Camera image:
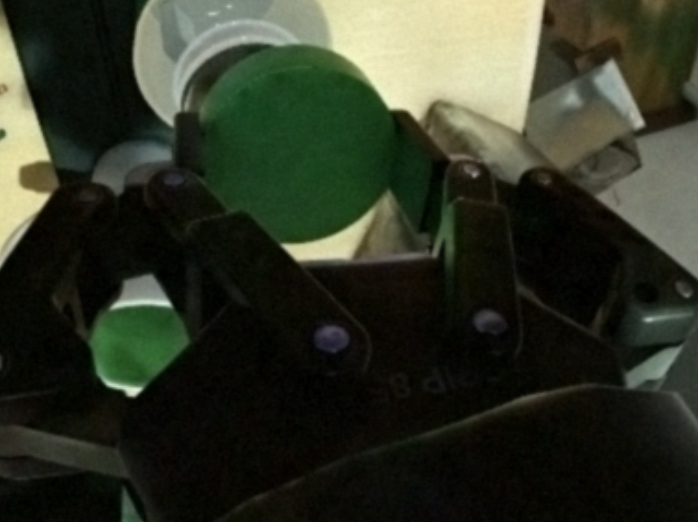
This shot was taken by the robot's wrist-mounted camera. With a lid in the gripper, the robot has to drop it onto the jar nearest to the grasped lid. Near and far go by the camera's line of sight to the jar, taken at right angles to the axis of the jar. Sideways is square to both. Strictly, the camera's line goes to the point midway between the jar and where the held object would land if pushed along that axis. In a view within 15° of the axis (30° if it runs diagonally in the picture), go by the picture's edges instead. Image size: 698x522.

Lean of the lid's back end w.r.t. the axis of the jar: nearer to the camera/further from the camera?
nearer
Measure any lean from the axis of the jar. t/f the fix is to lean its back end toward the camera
false
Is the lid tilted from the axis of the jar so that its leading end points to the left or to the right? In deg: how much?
1° right
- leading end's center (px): [291, 135]
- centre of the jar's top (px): [251, 109]
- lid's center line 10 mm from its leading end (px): [296, 150]
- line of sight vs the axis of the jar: 32°
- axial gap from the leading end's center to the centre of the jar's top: 18.8 mm
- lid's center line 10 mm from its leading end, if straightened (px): [298, 153]
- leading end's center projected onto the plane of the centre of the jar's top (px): [279, 105]
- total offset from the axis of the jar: 9.8 mm
